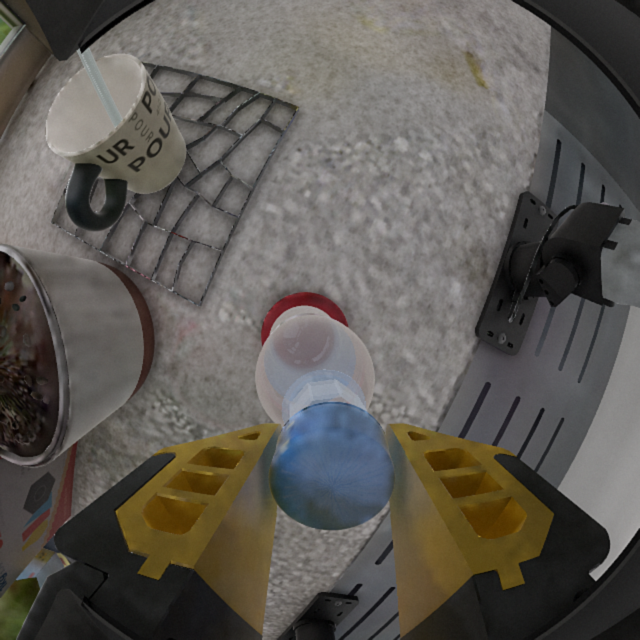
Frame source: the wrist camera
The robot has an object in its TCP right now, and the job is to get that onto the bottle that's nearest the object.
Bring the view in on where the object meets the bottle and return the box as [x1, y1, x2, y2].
[220, 370, 400, 550]
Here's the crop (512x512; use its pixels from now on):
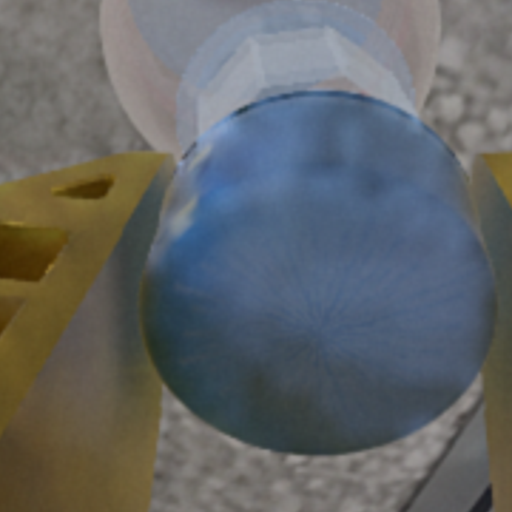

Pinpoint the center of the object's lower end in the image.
[319, 231]

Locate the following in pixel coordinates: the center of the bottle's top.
[313, 173]

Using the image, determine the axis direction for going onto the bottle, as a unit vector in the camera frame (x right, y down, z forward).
[-0.09, -0.08, 0.99]

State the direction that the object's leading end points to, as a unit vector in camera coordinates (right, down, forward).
[0.04, -0.07, 1.00]

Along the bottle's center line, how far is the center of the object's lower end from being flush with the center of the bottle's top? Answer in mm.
10.4 mm

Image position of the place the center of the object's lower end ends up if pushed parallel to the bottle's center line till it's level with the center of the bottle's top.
[307, 188]

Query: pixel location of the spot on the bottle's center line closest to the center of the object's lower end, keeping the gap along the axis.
[325, 215]

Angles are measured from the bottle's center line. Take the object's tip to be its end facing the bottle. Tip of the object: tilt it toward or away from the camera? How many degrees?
Toward, 3°

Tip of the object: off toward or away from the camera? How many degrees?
Away, 3°

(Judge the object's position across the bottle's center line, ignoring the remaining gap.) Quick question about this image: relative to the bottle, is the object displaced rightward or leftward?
It's displaced leftward.

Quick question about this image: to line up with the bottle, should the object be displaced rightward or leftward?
It should be displaced rightward.

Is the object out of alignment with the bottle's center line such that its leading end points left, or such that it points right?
Right

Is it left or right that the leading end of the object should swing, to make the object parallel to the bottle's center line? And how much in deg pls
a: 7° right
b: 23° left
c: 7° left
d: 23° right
c

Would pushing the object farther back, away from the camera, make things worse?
Yes
